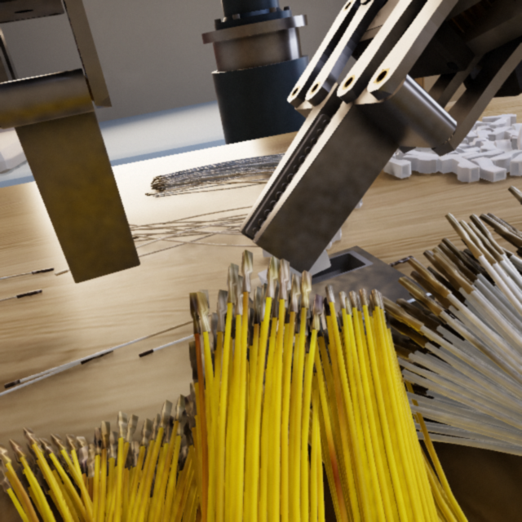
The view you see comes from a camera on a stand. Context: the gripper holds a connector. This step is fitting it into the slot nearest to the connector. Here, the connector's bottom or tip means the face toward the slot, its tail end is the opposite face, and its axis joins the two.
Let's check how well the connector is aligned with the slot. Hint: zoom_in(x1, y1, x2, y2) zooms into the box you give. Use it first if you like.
zoom_in(170, 180, 430, 440)
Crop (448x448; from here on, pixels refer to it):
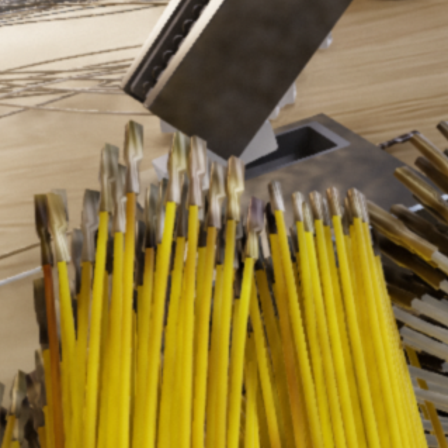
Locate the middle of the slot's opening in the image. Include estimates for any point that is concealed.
(266, 154)
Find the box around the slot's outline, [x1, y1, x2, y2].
[195, 125, 339, 186]
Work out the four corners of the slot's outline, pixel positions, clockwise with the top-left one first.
(195, 162), (308, 125), (339, 145), (219, 186)
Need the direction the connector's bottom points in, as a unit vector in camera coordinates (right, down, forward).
[0.33, 0.87, 0.36]
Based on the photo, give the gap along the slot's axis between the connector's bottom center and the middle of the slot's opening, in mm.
3
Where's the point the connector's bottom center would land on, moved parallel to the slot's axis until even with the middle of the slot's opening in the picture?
(220, 177)
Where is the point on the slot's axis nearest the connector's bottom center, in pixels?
(265, 144)
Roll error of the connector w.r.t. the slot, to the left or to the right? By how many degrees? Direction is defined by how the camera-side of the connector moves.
2° left
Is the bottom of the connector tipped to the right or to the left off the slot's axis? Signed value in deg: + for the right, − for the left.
10
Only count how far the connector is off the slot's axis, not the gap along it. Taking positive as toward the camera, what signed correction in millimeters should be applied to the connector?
-9 mm
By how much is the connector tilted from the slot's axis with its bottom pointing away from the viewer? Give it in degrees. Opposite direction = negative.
-3
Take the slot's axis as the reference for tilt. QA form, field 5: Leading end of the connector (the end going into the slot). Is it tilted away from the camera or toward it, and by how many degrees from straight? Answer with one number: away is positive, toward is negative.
-3°
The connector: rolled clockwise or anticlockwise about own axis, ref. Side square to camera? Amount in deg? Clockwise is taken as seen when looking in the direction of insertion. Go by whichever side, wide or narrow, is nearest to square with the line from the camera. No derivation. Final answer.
14° anticlockwise
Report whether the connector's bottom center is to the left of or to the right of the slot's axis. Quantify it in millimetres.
11 mm left
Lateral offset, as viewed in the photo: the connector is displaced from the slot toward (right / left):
Left
